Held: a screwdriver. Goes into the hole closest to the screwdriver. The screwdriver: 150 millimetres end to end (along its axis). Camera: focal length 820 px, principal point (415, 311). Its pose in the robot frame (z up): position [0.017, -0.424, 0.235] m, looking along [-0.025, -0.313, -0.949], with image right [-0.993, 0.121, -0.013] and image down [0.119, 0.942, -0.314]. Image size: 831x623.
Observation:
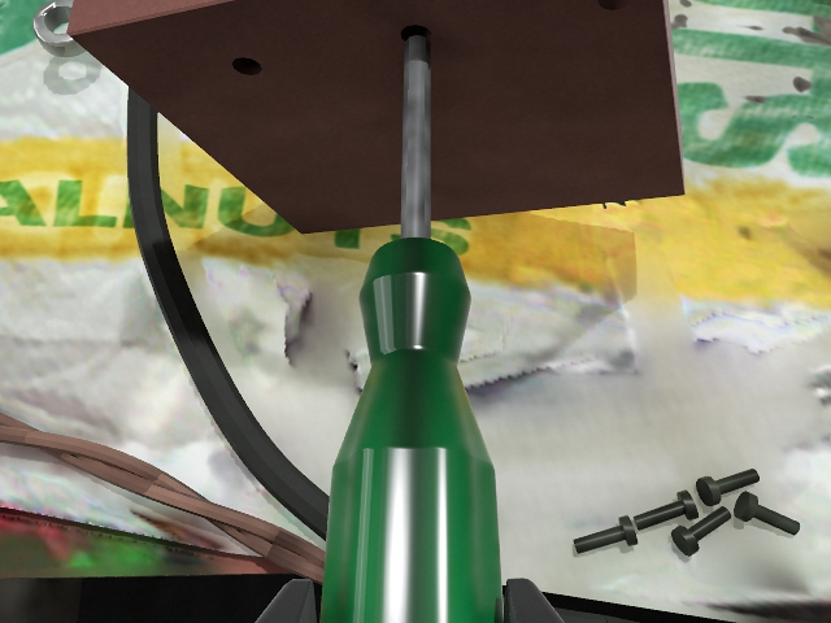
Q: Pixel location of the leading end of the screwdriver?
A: (417, 43)
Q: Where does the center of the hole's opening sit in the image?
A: (416, 35)
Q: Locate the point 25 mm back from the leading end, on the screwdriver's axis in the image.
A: (416, 144)
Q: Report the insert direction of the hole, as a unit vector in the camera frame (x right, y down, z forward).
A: [0.05, -0.95, 0.31]
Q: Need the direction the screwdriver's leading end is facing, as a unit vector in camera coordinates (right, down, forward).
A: [0.01, -0.88, 0.48]
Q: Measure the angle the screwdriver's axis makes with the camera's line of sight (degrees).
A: 43°
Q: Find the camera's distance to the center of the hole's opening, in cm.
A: 16.6 cm
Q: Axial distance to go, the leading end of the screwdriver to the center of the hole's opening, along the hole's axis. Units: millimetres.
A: 1 mm
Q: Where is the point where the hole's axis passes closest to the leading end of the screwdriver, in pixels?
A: (415, 40)
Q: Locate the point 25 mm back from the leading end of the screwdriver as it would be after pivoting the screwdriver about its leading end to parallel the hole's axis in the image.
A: (410, 159)
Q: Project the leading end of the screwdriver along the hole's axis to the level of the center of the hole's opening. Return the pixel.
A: (417, 38)
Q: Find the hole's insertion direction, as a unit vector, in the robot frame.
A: [-0.17, -0.98, 0.00]
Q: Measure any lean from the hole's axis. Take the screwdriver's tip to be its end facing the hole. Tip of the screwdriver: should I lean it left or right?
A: Right.
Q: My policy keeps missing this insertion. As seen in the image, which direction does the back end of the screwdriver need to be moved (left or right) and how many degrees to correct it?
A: Left, 2 degrees
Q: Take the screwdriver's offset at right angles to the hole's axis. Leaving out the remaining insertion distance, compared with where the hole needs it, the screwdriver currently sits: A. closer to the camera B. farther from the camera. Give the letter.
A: B
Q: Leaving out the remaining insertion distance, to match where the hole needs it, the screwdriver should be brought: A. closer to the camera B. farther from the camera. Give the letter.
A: A
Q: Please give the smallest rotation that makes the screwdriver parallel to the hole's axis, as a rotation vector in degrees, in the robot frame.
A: [-10, 2, -3]
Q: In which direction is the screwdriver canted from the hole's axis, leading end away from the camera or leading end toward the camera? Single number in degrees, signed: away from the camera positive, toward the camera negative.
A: 11
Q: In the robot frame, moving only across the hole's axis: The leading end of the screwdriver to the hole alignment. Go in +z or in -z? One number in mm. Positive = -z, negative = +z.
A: -1
